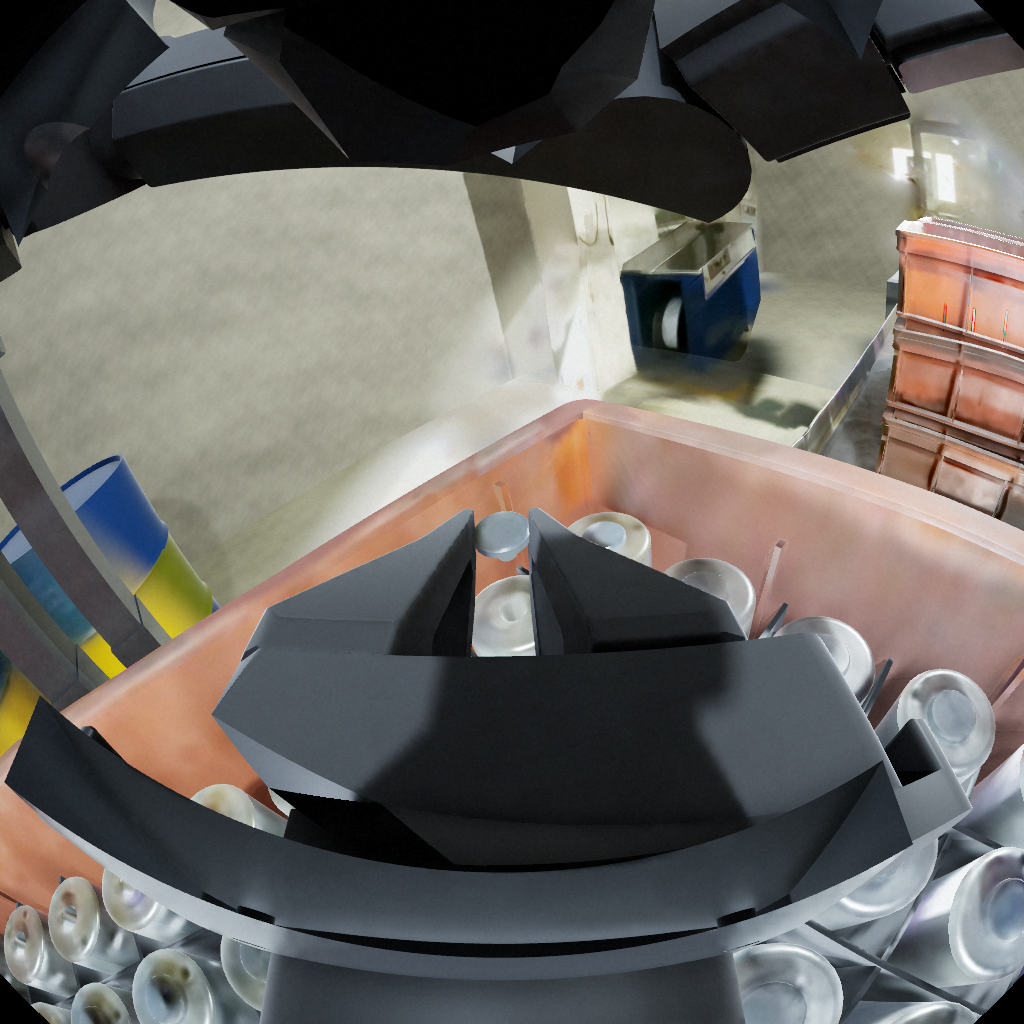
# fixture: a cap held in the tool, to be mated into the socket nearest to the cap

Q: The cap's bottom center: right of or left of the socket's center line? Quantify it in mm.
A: Right, 3 mm
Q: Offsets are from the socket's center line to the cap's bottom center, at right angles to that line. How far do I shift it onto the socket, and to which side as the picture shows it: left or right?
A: 3 mm to the left
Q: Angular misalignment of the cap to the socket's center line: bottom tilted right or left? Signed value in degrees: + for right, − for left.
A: -1
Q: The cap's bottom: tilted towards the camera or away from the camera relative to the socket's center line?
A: Away
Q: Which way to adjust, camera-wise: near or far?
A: Far.
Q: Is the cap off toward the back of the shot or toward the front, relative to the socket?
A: Toward the front
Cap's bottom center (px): (507, 554)
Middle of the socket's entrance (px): (513, 610)
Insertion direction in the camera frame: [0.21, 0.80, 0.57]
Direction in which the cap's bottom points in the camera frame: [0.17, 0.74, 0.65]
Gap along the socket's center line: 26 mm
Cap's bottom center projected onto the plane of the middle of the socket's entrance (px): (525, 615)
